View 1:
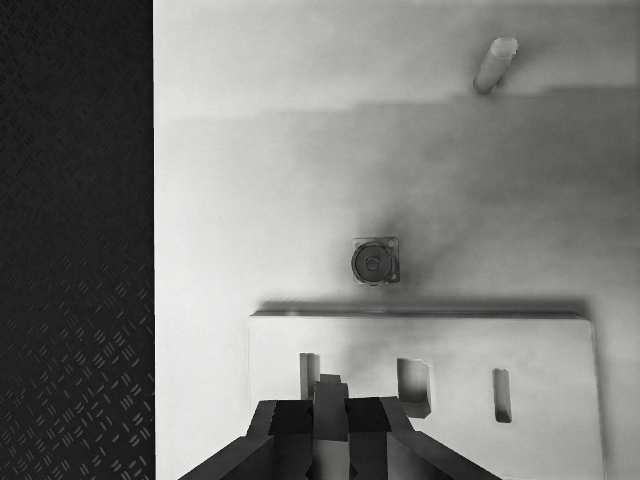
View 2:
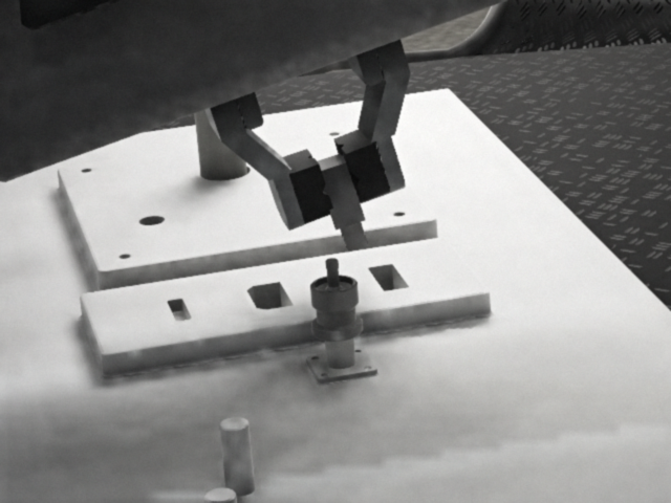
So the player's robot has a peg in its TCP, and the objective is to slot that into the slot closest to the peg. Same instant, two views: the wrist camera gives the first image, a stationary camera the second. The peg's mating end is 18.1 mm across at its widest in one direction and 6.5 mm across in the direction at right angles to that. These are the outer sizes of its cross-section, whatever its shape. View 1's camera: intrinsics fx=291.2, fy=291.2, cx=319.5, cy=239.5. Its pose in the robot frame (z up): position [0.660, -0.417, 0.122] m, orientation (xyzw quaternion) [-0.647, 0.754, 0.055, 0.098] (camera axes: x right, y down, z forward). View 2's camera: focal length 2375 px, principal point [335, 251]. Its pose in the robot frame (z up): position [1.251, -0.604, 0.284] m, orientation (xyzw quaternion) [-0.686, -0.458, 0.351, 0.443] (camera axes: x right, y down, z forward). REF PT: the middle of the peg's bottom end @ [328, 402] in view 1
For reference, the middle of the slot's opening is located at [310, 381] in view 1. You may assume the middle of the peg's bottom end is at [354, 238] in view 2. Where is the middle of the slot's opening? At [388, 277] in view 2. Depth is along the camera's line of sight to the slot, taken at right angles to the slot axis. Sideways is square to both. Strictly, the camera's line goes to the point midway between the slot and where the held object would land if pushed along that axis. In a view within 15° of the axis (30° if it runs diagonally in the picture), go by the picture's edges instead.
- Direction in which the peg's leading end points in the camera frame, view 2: [0.29, 0.88, 0.37]

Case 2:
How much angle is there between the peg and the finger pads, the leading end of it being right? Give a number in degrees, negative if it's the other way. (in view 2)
-0.1
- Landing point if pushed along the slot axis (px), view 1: [335, 383]
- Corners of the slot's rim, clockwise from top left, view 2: [367, 267], [392, 263], [409, 287], [383, 291]
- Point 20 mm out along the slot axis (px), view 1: [294, 409]
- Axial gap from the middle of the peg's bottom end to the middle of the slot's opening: 14.1 mm
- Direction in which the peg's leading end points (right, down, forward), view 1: [0.00, 0.03, 1.00]
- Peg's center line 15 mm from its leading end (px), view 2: [340, 194]

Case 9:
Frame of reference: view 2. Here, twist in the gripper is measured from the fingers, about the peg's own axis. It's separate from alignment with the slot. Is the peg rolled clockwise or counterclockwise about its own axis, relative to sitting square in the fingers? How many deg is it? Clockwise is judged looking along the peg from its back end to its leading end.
5.9 deg clockwise
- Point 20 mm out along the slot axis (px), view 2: [383, 215]
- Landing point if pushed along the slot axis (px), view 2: [357, 281]
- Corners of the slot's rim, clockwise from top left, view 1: [299, 353], [319, 353], [321, 410], [301, 408]

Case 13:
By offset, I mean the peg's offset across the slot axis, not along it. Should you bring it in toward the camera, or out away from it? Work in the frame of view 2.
Out away from it

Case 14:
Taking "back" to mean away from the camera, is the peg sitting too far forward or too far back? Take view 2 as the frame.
too far forward

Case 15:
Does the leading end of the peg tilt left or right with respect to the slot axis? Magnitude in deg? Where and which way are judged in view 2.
12.3 deg right
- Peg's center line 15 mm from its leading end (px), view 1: [329, 432]

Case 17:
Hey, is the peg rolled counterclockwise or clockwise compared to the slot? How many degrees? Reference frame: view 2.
6.2 deg clockwise

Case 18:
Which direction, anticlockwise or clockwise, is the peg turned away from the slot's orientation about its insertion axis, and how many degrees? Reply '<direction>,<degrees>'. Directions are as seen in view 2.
clockwise,6.2
